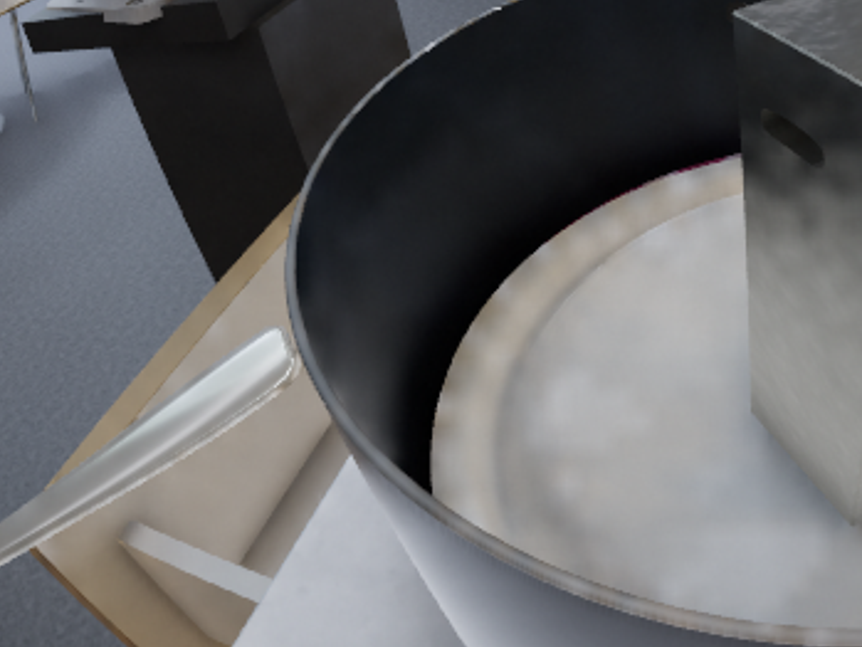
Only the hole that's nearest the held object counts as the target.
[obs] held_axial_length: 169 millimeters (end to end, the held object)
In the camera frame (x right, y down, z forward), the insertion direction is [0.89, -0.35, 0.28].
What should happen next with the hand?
Tilt the held object's rear end 12° up in the image and 2° closer to the camera, pivoting on its leading end. Shift the held object 4 mm closer to the camera. Then guide it straight in.
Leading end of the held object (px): [291, 344]
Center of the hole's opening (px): [791, 136]
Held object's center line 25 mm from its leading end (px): [163, 432]
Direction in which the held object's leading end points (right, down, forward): [0.80, -0.55, 0.25]
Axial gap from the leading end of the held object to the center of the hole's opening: 88 mm
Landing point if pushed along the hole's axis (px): [783, 146]
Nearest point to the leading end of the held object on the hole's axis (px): [286, 338]
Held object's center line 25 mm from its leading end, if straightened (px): [145, 401]
